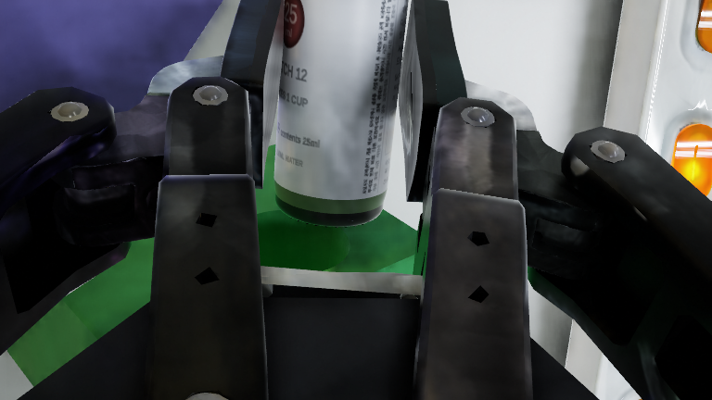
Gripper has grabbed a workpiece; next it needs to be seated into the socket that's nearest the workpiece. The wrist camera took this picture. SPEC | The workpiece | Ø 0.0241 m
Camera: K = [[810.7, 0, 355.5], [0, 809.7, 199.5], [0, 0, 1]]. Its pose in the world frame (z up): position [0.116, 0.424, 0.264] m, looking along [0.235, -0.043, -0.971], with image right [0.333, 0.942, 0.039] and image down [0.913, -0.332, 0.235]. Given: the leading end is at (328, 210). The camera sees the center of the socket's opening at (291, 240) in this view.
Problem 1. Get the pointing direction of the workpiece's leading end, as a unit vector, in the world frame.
[0.90, -0.41, -0.12]
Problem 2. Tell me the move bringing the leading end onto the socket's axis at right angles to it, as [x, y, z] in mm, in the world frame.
[-2.9, -6.6, 1.0]
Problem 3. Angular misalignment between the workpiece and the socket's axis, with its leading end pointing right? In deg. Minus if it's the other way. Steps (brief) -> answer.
Leading end at (328, 210)
30 mm back along its center line: (340, 71)
If it were straight, that would be at (343, 79)
The difference has a component of 3.8 px left
At about 5.03 px/mm, that's 3.8 / 5.03 = 0.8 mm
Its back end leans asin(0.8 / 30) = 2° that way, so its leading end points right
Answer: +2
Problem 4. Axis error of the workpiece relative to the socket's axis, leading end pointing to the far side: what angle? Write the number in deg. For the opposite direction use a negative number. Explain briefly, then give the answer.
If it were straight, the workpiece would be seen about 60° from end-on
It's seen about 69° from end-on
Its back end leans 69 - 60 = 9° to the far side, so its leading end points to the near side
Answer: -9
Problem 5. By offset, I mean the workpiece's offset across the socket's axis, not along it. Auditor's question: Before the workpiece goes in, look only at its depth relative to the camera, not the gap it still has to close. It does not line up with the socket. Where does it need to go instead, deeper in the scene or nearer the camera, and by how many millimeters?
Nearer the camera, 1.1 mm
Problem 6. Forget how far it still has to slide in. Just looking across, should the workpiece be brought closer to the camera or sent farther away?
closer
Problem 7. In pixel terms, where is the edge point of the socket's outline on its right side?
(350, 246)
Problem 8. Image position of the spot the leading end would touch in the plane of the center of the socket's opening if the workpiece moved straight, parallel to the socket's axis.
(324, 240)
